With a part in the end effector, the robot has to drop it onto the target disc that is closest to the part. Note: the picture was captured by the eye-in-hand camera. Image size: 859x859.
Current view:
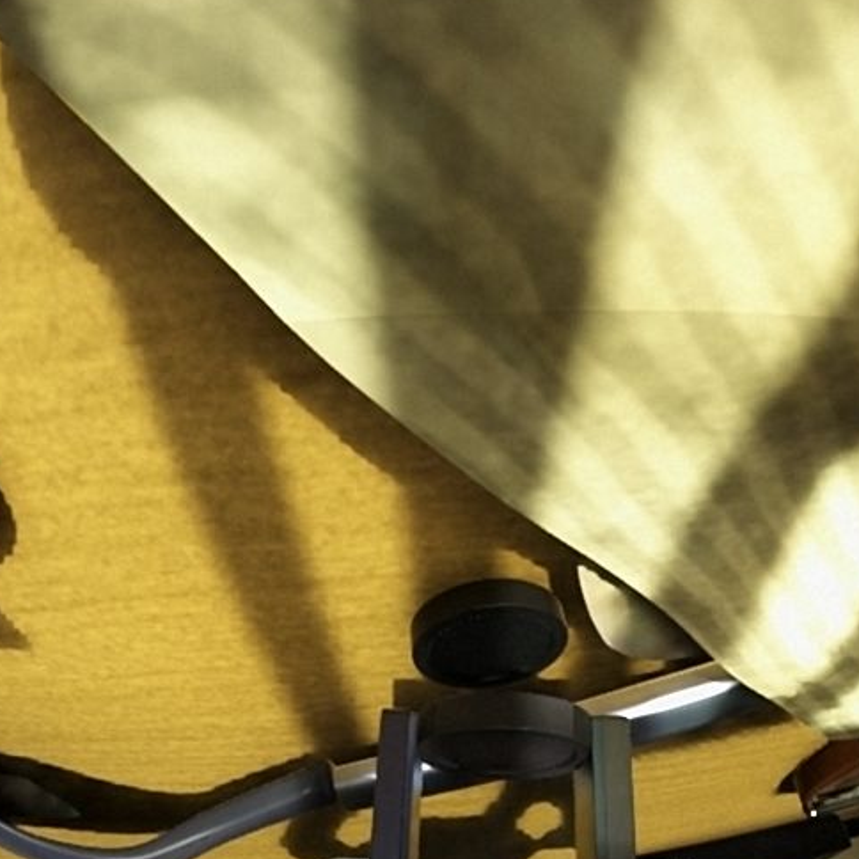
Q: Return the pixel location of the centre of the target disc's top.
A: x=491, y=651

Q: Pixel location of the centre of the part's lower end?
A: x=504, y=723

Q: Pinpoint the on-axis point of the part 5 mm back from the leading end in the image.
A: x=504, y=749

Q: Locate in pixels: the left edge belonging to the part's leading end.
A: x=417, y=722

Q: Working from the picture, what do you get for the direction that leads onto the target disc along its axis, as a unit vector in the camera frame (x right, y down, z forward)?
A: [-0.16, -0.78, 0.60]

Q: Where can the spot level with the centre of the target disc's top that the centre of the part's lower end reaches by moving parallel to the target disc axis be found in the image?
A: x=489, y=636

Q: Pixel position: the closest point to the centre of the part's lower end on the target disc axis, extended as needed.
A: x=505, y=736

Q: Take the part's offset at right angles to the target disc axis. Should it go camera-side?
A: No.

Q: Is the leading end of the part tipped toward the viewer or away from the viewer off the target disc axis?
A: toward

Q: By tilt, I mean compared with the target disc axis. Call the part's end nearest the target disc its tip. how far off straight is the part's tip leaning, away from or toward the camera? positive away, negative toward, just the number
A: -5.0°

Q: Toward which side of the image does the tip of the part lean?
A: Right

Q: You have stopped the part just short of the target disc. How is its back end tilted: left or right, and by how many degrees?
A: Left, 10.1°
